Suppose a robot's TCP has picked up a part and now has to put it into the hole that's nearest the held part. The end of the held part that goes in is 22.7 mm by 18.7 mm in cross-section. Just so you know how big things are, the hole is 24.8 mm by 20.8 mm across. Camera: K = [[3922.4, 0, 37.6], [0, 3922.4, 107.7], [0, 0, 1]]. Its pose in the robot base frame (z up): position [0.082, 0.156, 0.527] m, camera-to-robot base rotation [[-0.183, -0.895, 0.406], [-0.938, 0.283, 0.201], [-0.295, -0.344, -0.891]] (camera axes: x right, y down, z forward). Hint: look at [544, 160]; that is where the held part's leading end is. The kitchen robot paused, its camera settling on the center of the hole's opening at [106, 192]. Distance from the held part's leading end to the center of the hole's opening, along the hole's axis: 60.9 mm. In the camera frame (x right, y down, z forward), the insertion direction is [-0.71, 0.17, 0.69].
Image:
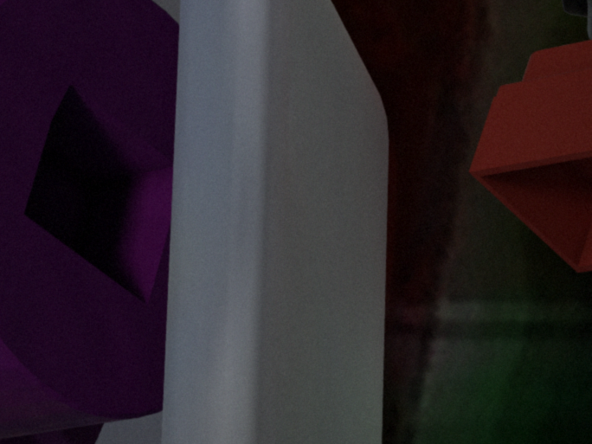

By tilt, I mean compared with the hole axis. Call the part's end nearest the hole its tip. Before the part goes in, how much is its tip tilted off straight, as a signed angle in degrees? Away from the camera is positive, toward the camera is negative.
+2°
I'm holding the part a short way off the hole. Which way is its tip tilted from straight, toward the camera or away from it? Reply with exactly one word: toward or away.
away
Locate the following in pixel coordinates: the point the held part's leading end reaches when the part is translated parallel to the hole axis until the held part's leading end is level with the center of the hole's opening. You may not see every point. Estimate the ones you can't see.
[184, 231]
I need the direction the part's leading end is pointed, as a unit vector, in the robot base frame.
[0.28, 0.82, -0.49]
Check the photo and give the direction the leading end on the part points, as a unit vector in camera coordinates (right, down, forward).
[-0.68, 0.15, 0.72]
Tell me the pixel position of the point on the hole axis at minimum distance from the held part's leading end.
[465, 116]
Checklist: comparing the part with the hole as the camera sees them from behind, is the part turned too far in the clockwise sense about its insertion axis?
Yes
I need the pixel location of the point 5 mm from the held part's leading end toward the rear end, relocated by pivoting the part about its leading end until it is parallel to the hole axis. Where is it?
[576, 154]
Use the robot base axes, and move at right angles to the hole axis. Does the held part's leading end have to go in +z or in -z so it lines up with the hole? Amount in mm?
+z, 13.7 mm
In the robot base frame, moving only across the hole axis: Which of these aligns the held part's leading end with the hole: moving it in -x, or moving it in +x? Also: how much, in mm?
+x, 3.0 mm
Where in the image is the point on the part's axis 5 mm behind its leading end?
[575, 155]
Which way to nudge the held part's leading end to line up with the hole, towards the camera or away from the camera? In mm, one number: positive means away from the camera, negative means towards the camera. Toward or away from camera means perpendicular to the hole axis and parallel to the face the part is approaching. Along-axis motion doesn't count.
-13.7
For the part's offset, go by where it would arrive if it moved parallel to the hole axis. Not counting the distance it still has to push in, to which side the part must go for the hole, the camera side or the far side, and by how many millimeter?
To the camera side, 13.7 mm.
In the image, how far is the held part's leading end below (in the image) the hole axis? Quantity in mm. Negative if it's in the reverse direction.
7.3
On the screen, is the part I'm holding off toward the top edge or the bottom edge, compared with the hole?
bottom
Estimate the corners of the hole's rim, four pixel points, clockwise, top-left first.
[64, 78], [184, 171], [147, 305], [23, 214]
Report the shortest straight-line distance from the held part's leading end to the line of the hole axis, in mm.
15.5 mm
